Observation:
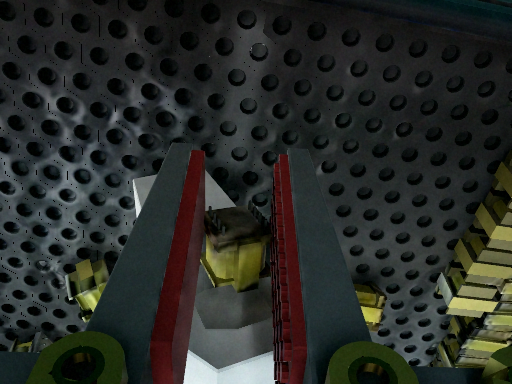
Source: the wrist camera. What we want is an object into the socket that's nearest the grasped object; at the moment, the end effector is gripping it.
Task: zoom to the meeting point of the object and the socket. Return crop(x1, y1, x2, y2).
crop(110, 174, 320, 384)
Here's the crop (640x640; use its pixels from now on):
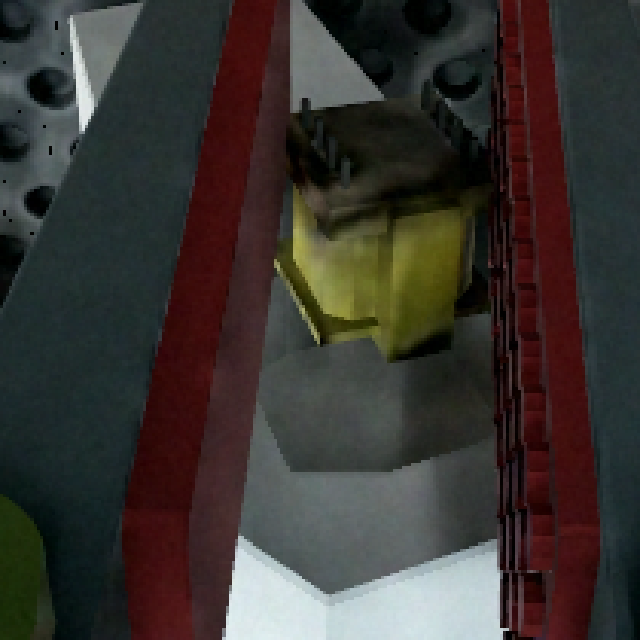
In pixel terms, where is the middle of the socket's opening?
(376, 352)
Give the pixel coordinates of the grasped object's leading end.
(380, 293)
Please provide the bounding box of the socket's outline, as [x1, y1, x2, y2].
[223, 250, 533, 473]
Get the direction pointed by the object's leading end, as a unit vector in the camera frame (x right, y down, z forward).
[-0.06, 0.89, 0.45]
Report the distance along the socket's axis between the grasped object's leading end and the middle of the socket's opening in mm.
1.3 mm
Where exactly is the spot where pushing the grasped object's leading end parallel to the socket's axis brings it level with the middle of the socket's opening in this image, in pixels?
(379, 305)
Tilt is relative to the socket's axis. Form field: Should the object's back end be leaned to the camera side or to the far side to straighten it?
The back end should be leaned 8° to the camera side.
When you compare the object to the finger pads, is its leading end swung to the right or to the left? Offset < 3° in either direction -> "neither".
neither
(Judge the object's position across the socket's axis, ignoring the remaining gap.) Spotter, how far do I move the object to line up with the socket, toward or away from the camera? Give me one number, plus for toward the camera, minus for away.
+5.4 mm
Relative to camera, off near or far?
Far
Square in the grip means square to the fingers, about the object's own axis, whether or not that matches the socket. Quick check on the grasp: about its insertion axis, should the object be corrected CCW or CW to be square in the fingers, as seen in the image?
CW
